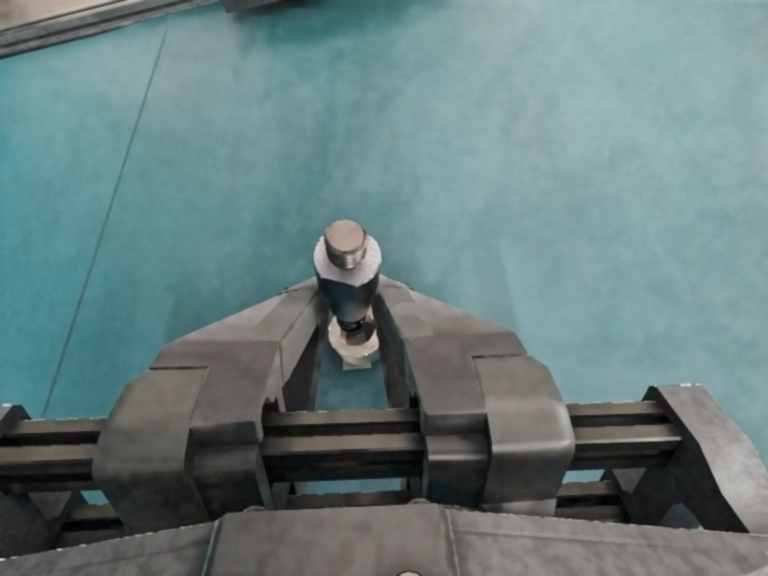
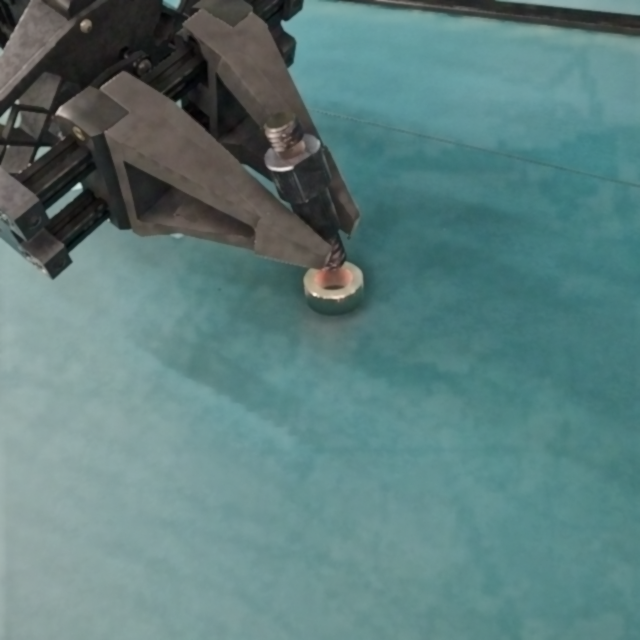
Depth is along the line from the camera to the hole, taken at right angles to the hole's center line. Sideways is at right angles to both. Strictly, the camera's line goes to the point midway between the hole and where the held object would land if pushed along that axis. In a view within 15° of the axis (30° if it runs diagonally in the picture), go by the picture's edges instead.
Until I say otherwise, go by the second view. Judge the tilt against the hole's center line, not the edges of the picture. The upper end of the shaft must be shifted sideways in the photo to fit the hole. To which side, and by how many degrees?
Right, 12°
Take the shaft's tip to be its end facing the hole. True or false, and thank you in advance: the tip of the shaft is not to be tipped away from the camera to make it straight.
True
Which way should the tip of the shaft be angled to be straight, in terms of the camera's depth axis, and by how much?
Toward the camera, 7°
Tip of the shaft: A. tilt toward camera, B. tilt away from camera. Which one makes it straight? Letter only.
A
